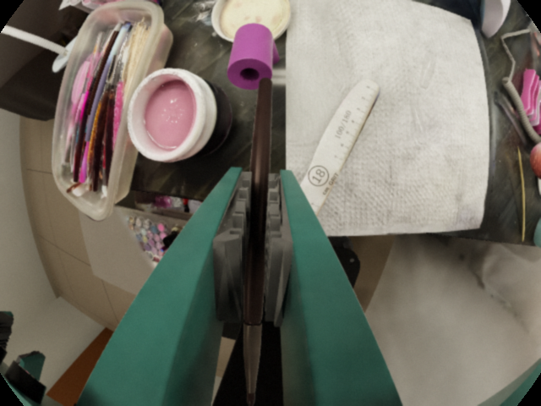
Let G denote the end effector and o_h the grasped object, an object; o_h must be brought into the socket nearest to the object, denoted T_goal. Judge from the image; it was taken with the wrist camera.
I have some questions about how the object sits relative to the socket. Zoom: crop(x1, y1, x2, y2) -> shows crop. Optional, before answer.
crop(230, 30, 330, 130)
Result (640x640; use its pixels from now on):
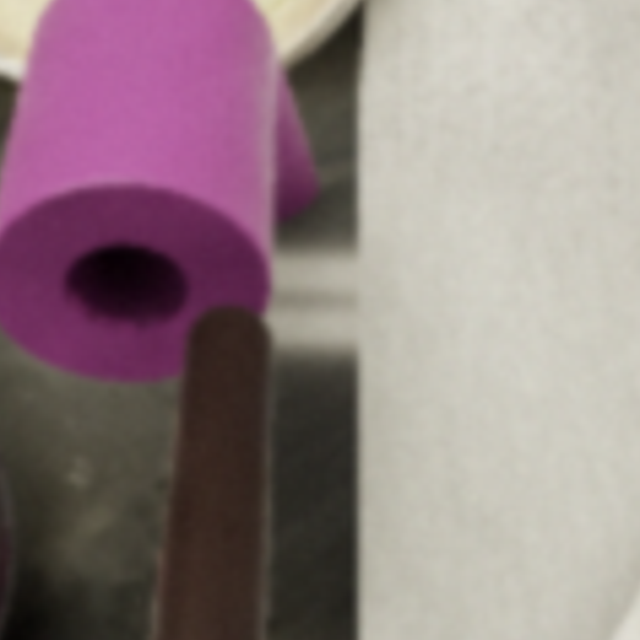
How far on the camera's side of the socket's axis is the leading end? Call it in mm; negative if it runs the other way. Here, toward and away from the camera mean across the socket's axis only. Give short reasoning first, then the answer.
Leading end at [231, 321], socket at [125, 289]
Gap along the axis ≈ 6.7 mm
Pushed straight in, it lands at [233, 266]
Its miss has a component of 28.6 px towards the camera
Scale that way ≈ 8.84 px/mm
Offset = 28.6 / 8.84 = 3.2 mm
Answer: 3.2
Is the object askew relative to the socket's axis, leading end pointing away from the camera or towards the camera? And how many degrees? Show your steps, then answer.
If it were straight, the object would be seen about 44° from end-on
It's seen about 49° from end-on
Its tail end leans 49 - 44 = 5° away from the camera, so its leading end points towards the camera
Answer: 5° towards
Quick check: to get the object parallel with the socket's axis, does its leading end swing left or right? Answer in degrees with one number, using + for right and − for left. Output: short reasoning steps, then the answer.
Leading end at [231, 321]
20 mm back along its center line: [215, 535]
If it were straight, that would be at [224, 520]
The difference has a component of 7.6 px left
At about 14.65 px/mm, that's 7.6 / 14.65 = 0.5 mm
Its tail end leans asin(0.5 / 20) = 1° that way, so its leading end points right
Answer: -1
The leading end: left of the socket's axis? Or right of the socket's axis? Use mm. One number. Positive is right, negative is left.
8.3
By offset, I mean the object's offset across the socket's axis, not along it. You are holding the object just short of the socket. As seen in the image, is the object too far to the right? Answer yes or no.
Yes
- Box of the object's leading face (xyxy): [190, 296, 272, 346]
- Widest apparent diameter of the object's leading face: 82 px
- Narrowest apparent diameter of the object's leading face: 50 px
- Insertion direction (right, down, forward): [0.01, -0.97, 0.25]
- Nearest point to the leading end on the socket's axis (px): [120, 344]
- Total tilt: 6°
